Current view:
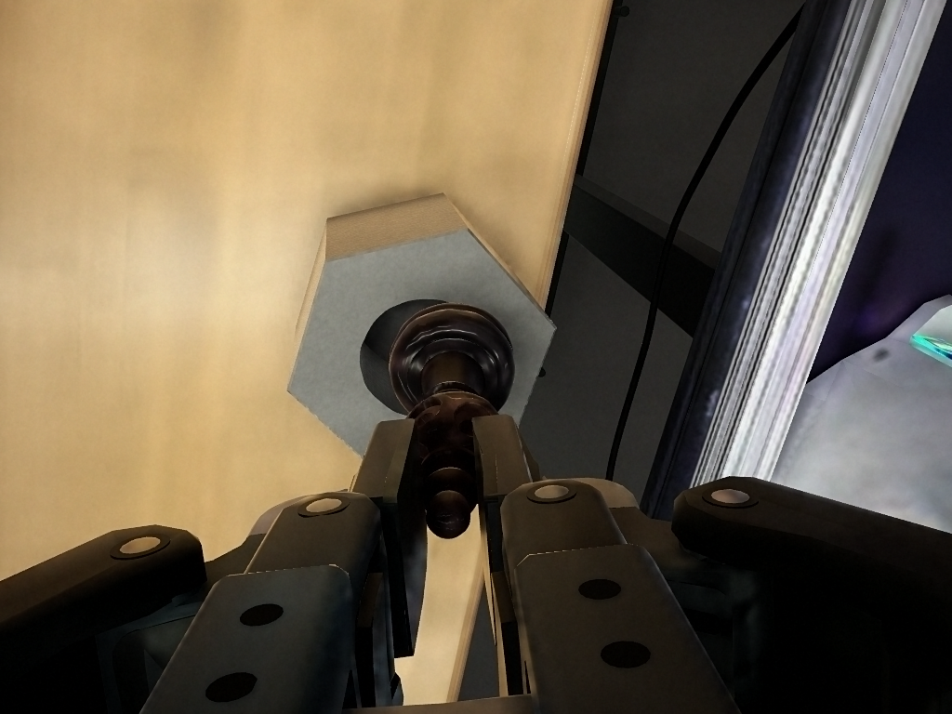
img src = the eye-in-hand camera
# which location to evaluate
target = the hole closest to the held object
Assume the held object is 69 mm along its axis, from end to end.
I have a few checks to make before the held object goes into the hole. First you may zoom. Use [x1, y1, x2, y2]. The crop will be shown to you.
[150, 170, 570, 590]
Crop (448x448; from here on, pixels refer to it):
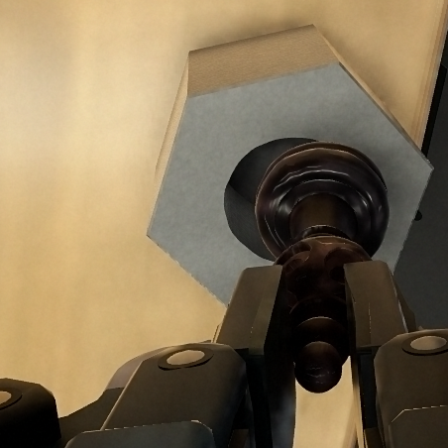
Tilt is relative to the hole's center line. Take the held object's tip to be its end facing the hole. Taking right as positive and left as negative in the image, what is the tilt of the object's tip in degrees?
8°
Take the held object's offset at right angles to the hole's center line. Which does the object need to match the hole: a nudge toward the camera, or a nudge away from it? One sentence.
It needs a nudge away from the camera.
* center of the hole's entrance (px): (292, 201)
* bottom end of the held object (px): (322, 201)
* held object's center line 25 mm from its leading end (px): (322, 250)
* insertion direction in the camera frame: [-0.15, -0.35, 0.92]
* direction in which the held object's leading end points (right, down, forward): [-0.02, -0.37, 0.93]
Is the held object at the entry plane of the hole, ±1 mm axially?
no
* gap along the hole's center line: 17 mm
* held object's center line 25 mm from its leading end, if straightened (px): (340, 247)
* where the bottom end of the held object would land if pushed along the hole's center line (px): (313, 176)
